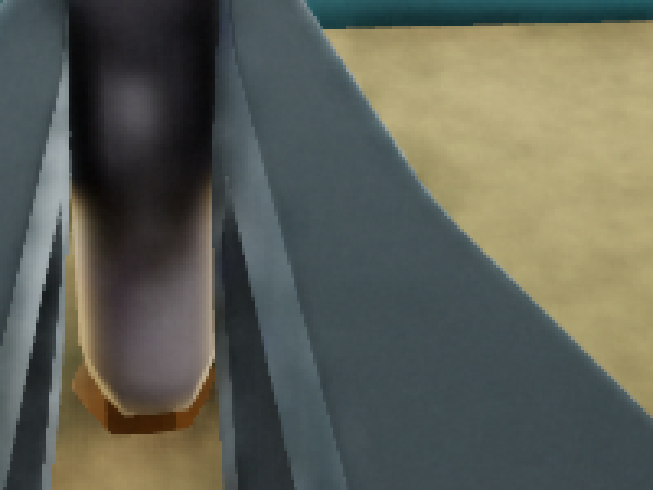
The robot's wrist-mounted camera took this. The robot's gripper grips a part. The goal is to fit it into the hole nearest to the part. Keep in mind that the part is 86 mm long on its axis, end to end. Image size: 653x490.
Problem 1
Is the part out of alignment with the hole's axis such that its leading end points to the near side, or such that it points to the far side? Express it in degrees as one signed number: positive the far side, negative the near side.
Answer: 5
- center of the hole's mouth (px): (144, 378)
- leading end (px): (151, 374)
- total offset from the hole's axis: 0.5 mm
